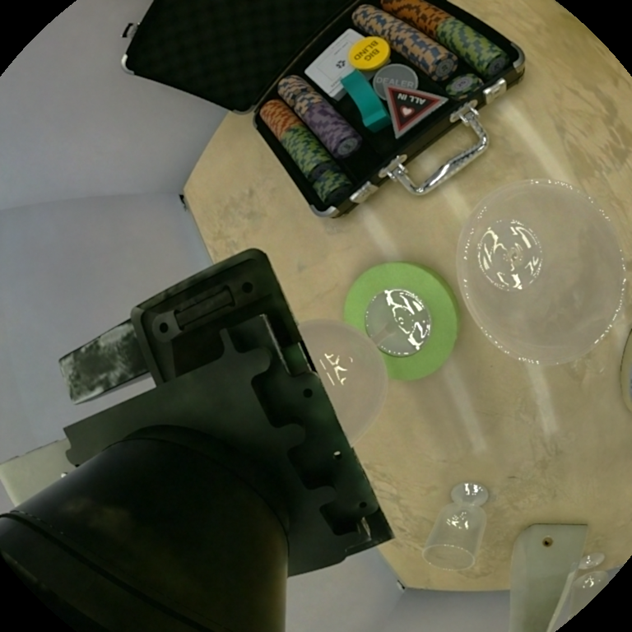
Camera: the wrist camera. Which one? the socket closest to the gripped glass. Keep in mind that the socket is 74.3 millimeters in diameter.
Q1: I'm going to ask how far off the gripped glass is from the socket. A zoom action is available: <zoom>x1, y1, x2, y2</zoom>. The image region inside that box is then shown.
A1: <zoom>250, 250, 460, 460</zoom>
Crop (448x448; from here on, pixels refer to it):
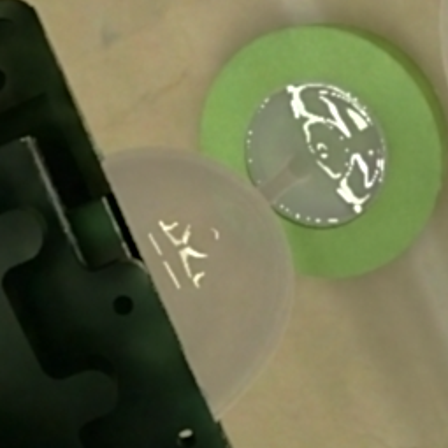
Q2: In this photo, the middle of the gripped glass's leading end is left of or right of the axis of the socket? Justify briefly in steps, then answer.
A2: Leading end at x=315, y=153, socket at x=311, y=158
Gap along the axis ≈ 7.1 mm
Pushed straight in, it lands at x=320, y=149
Its miss has a component of 7.8 px right
Scale that way ≈ 1.93 px/mm
Offset = 7.8 / 1.93 = 4.0 mm
Answer: right
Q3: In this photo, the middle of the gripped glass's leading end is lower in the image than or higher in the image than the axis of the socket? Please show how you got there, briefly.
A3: Leading end at x=315, y=153, socket at x=311, y=158
Gap along the axis ≈ 7.1 mm
Pushed straight in, it lands at x=320, y=149
Its miss has a component of 11.1 px up in the image
Scale that way ≈ 1.96 px/mm
Offset = 11.1 / 1.96 = 5.7 mm
Answer: higher
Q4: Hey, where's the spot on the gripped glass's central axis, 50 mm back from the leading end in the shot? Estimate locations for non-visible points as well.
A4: x=276, y=186
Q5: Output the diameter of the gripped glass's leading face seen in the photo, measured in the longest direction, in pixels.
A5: 149 px
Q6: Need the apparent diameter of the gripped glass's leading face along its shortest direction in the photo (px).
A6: 136 px
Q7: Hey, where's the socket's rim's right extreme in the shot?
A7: x=383, y=173
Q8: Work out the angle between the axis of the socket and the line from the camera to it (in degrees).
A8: 25°
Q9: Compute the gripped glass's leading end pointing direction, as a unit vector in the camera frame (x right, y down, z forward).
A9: [0.57, -0.25, 0.78]
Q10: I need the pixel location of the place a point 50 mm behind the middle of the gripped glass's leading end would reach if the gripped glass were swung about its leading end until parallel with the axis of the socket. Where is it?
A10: x=273, y=185
